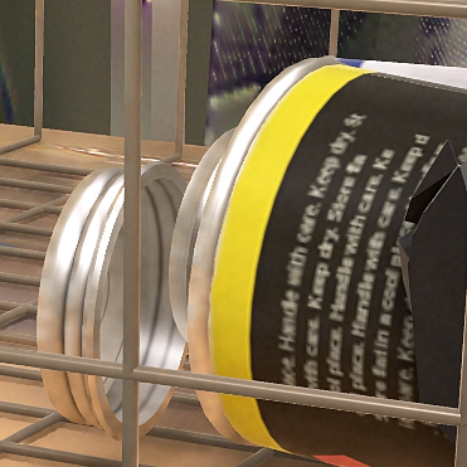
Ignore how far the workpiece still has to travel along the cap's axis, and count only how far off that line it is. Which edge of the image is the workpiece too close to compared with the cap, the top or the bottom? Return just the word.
top

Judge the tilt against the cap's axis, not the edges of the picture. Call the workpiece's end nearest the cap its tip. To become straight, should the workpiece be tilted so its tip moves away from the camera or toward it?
It should be tilted so its tip moves toward the camera.

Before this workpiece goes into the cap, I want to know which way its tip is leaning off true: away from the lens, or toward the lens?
Away from the lens

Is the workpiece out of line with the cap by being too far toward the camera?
No

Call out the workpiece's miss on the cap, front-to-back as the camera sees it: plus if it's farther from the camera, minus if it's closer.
+7.9 mm

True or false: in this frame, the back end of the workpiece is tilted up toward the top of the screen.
False
